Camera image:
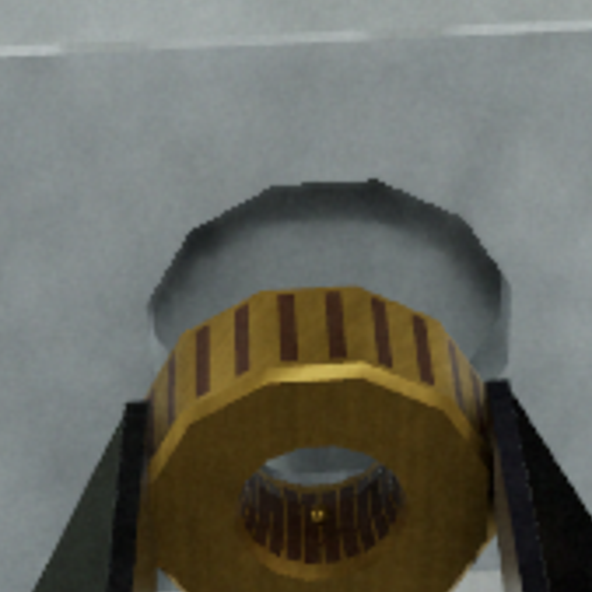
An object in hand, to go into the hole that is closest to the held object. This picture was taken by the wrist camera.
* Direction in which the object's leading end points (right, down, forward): [-0.09, -0.57, 0.81]
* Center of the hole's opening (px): (331, 334)
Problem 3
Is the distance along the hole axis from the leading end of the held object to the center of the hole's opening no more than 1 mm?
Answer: No
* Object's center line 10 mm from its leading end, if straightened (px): (321, 500)
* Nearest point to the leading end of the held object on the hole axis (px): (342, 467)
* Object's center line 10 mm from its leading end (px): (320, 498)
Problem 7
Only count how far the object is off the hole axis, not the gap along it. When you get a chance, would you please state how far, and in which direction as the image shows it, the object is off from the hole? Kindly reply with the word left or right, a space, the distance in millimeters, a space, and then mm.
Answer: left 2 mm
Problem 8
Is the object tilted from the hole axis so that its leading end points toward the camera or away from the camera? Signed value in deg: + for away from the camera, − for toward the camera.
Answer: +1.2
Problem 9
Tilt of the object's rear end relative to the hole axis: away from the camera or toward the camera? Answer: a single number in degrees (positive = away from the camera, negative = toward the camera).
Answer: -1.2
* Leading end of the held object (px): (315, 421)
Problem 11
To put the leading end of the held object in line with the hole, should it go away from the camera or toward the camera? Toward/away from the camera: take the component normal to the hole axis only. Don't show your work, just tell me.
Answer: Away
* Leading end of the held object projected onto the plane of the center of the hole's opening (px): (305, 290)
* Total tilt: 1.3°
